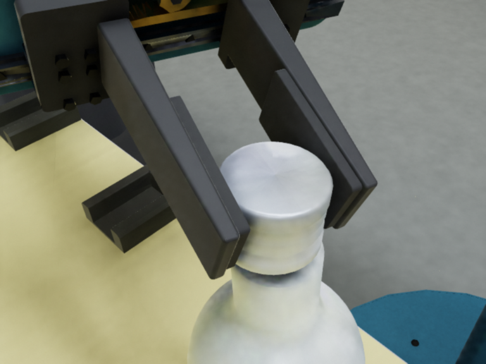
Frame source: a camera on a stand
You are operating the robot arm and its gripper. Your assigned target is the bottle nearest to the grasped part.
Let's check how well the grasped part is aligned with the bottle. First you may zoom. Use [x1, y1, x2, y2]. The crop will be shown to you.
[170, 100, 390, 320]
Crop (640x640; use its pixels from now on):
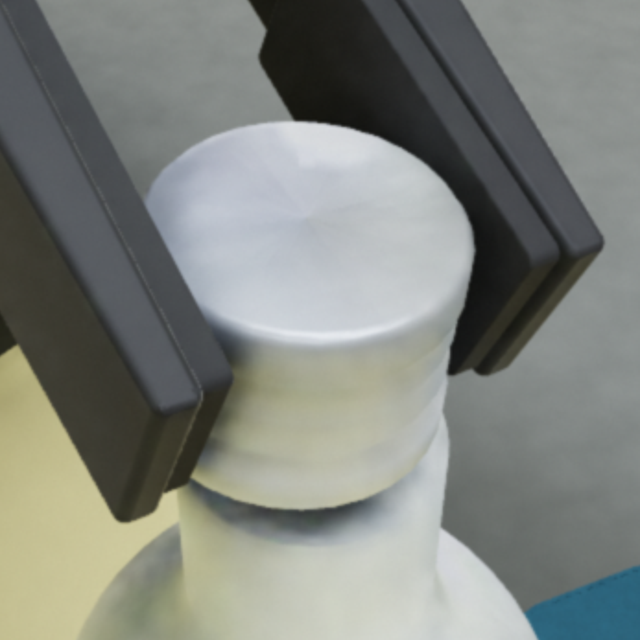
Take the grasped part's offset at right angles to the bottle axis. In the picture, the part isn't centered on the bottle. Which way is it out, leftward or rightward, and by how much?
Leftward, 2 mm
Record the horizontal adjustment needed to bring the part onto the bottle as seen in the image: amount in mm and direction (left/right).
2 mm right
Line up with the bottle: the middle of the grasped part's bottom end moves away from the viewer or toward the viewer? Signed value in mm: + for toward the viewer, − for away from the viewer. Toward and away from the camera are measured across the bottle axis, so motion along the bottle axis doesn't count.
0
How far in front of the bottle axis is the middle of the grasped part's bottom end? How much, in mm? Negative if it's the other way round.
0
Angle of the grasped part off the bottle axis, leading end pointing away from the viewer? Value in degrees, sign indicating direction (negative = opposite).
-1
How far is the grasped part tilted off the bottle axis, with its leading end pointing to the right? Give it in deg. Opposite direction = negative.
-4
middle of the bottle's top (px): (309, 436)
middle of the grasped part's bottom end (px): (287, 394)
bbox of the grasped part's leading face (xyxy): [136, 290, 440, 516]
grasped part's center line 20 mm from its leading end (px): (303, 238)
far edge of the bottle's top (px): (309, 335)
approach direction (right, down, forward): [0.04, 0.74, 0.68]
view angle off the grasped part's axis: 42 deg
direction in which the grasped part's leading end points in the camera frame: [-0.03, 0.74, 0.67]
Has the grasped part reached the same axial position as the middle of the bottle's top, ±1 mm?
no
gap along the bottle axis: 7 mm
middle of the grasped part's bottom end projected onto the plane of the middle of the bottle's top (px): (288, 439)
